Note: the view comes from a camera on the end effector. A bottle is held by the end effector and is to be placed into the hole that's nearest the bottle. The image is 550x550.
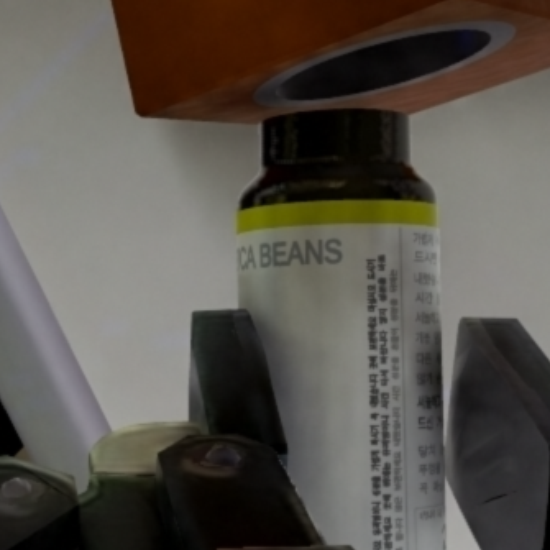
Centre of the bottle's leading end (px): [334, 121]
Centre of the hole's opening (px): [382, 67]
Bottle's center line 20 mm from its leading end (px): [337, 285]
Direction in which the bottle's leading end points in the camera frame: [-0.02, -1.00, 0.03]
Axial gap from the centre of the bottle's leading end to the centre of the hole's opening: 5 mm
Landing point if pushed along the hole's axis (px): [324, 80]
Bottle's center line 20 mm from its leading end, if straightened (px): [370, 281]
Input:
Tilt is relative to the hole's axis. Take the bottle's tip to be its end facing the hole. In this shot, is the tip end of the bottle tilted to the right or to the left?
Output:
It's tilted to the right.
